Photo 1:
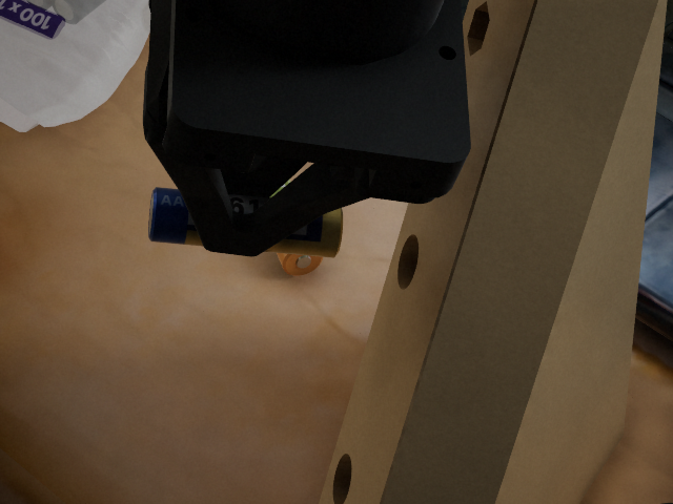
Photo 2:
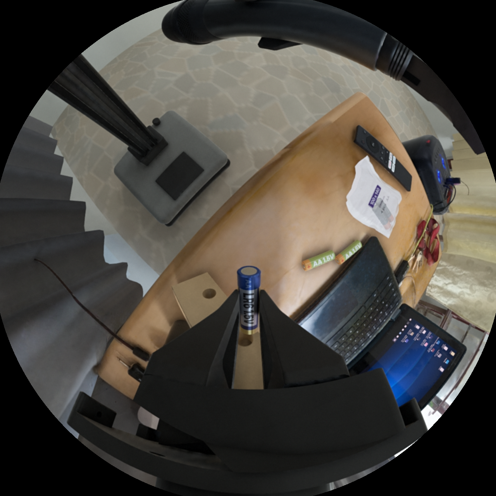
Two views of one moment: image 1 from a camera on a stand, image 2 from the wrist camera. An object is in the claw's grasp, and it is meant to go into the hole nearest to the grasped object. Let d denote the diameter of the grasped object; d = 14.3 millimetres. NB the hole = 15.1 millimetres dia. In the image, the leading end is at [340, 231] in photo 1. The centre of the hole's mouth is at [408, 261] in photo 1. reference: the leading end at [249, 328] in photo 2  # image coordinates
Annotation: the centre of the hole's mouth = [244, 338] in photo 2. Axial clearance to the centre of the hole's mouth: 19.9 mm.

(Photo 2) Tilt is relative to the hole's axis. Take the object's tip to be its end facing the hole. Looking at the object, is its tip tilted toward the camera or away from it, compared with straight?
toward

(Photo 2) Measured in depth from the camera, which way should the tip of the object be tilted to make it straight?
Away from the camera

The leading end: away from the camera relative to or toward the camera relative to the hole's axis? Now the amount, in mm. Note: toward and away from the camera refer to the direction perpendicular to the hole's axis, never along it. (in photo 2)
2.1 mm toward

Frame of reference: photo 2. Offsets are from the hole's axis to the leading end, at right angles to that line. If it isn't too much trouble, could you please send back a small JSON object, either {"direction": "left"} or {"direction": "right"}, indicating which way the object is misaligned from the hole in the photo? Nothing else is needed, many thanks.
{"direction": "right"}

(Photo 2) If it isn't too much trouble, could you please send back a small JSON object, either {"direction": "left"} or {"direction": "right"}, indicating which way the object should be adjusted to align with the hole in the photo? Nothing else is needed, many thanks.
{"direction": "left"}
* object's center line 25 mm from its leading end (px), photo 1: [247, 222]
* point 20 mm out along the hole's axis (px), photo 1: [338, 247]
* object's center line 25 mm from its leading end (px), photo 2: [249, 303]
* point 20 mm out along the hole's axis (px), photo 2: [244, 326]
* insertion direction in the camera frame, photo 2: [0.01, 0.85, 0.53]
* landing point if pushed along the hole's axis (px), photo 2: [249, 340]
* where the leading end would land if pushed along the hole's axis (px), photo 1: [410, 245]

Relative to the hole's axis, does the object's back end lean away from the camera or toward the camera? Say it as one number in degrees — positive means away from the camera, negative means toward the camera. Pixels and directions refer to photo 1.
7
